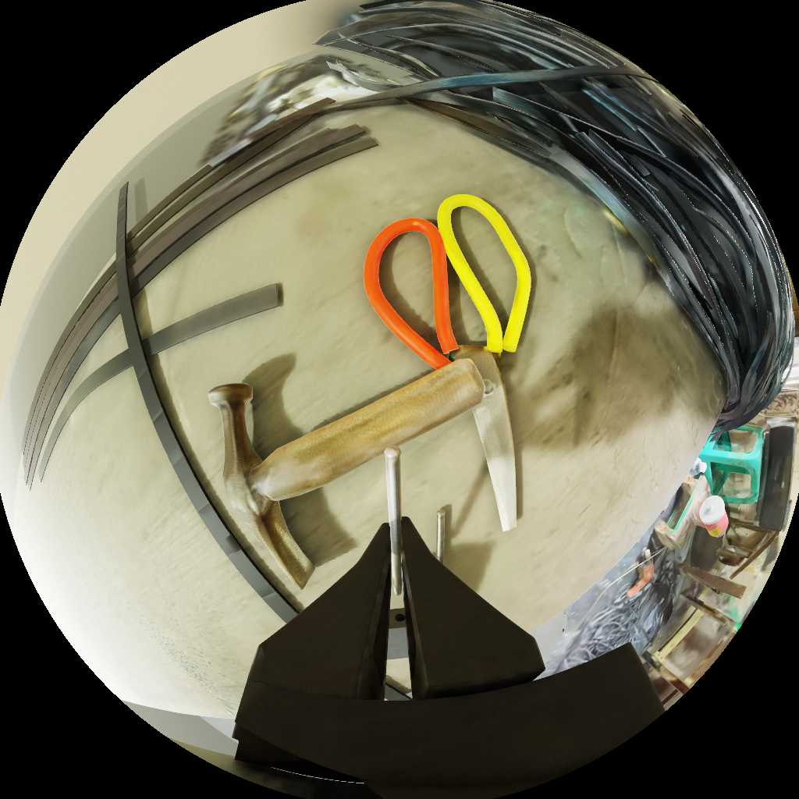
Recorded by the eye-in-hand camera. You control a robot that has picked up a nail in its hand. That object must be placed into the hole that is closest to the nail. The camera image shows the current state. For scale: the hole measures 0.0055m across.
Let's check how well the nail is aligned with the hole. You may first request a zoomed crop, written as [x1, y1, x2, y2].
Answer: [340, 530, 440, 630]
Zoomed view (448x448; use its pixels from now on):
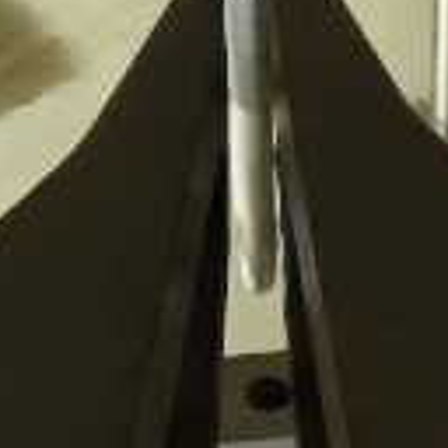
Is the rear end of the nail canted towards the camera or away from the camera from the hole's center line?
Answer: Towards
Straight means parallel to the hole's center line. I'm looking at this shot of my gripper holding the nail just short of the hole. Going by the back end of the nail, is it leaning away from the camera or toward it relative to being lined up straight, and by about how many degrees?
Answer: Toward the camera, 15°
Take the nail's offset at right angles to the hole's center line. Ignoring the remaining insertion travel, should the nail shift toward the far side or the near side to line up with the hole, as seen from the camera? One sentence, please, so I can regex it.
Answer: It should shift toward the near side.
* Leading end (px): [260, 283]
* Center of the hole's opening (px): [268, 393]
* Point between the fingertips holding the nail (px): [250, 3]
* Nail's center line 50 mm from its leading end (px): [249, 44]
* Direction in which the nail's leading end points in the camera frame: [0.02, 0.91, 0.42]
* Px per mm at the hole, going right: 8.6
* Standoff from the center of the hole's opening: 10.6 mm
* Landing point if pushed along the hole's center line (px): [261, 335]
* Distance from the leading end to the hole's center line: 9.6 mm
